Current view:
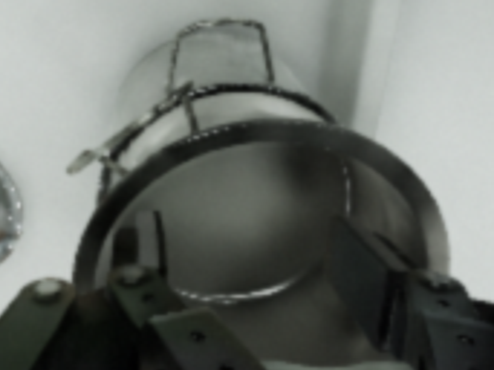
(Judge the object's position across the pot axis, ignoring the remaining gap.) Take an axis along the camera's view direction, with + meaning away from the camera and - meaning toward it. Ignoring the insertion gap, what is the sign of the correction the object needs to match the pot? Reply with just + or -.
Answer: +
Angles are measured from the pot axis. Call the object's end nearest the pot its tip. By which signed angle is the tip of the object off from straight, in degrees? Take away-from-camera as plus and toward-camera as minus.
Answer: +4°
